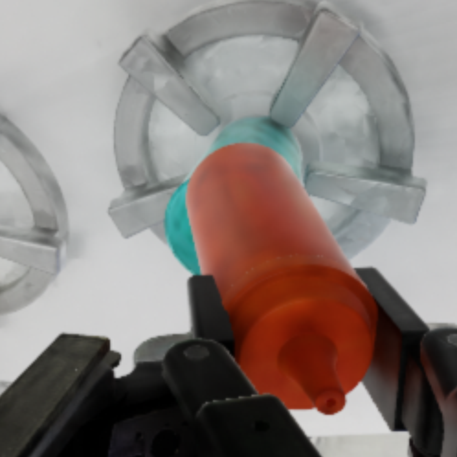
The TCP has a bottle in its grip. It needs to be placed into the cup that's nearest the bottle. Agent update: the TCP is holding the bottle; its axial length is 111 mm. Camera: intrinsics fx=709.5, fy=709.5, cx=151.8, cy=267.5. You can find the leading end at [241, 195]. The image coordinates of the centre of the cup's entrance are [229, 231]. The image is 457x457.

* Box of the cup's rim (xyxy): [167, 173, 294, 285]
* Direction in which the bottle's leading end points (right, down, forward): [-0.03, -0.42, 0.91]
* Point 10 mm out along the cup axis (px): [224, 245]
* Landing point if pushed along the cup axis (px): [248, 175]

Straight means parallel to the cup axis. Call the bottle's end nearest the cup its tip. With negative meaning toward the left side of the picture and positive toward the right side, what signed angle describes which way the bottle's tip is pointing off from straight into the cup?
-14°

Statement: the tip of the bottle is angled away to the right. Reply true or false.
false

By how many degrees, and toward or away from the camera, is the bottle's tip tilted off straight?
13 degrees, away from the camera.

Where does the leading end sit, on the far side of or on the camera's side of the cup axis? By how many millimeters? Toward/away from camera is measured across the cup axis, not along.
Camera's side, 23.6 mm
